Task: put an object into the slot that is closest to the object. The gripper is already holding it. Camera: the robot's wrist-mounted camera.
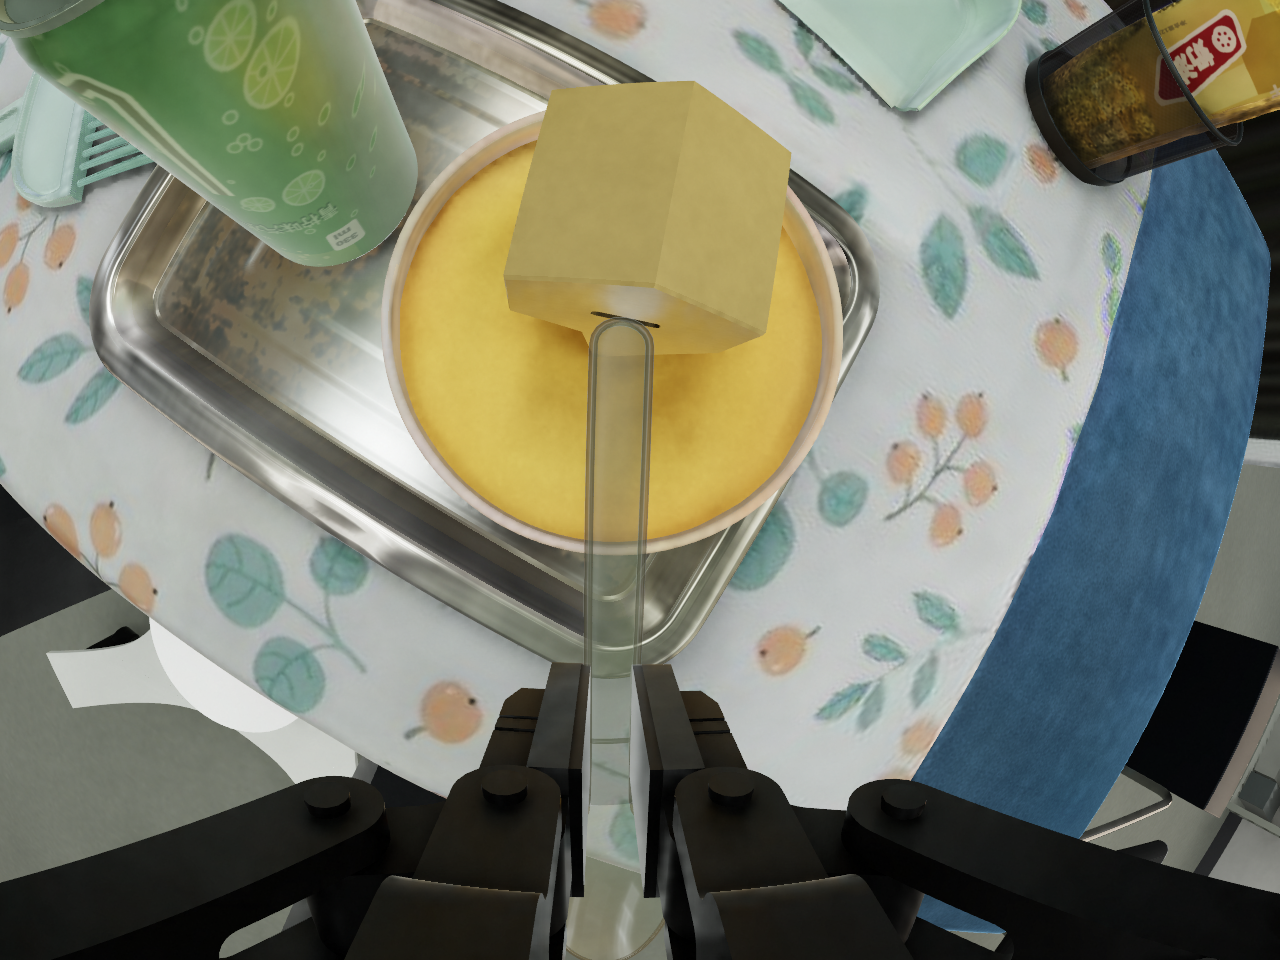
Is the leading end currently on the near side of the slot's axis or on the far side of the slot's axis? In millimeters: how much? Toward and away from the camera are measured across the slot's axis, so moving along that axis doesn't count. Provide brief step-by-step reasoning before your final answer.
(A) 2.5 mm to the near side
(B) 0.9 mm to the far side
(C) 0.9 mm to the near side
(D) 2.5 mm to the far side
Leading end at [622, 317], slot at [625, 319]
Gap along the axis ≈ 0.3 mm
Pushed straight in, it lands at [623, 316]
Its miss has a component of 3.1 px to the near side
Scale that way ≈ 1.24 px/mm
Offset = 3.1 / 1.24 = 2.5 mm
Answer: A
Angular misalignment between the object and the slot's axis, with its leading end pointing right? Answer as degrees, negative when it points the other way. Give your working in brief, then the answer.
Leading end at [622, 317]
50 mm back along its center line: [613, 616]
If it were straight, that would be at [569, 610]
The difference has a component of 43.3 px right
At about 5.93 px/mm, that's 43.3 / 5.93 = 7.3 mm
Its rear end leans asin(7.3 / 50) = 8° that way, so its leading end points left
Answer: -8
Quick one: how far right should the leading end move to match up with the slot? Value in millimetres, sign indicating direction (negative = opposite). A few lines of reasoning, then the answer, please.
Leading end at [622, 317], slot at [625, 319]
Gap along the axis ≈ 0.3 mm
Pushed straight in, it lands at [623, 316]
Its miss has a component of 3.5 px left
Scale that way ≈ 5.94 px/mm
Offset = 3.5 / 5.94 = 0.6 mm
Answer: +0.6
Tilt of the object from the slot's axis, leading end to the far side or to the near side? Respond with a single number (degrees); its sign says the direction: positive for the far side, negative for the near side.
+2
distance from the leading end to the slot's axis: 2.6 mm
